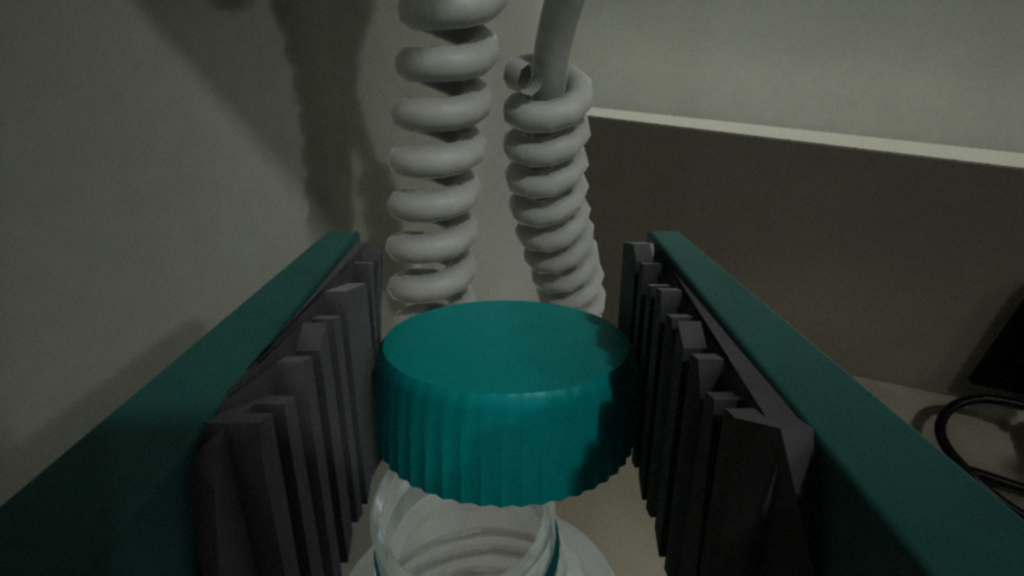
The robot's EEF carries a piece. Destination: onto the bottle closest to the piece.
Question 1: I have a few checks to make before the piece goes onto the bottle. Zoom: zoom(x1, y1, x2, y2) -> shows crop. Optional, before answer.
zoom(250, 46, 780, 576)
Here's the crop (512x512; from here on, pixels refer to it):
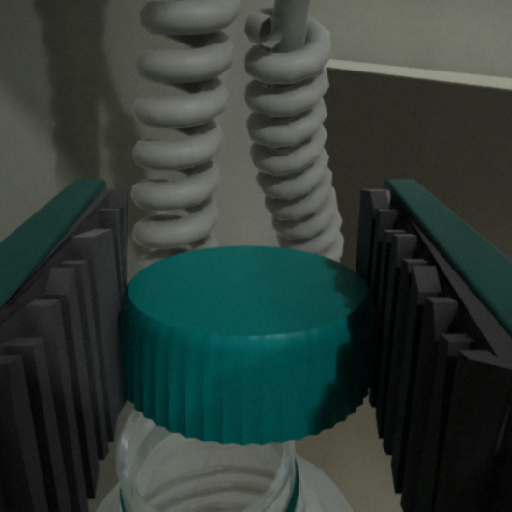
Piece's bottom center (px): (247, 367)
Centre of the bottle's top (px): (205, 441)
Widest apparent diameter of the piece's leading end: 249 px
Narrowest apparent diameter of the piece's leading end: 130 px
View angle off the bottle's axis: 31°
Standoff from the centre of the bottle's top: 20.4 mm
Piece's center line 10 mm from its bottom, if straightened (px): (245, 315)
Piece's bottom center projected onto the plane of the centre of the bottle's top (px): (249, 450)

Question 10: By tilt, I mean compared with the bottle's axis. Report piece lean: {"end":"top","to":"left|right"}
{"end":"top","to":"right"}

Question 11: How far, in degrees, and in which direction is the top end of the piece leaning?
3° to the right

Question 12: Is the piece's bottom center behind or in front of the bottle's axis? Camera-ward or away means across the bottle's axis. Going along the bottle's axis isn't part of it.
In front

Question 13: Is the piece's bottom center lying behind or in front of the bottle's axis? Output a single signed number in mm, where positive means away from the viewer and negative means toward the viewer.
-2.4

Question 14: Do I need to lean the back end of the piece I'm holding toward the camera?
Yes.
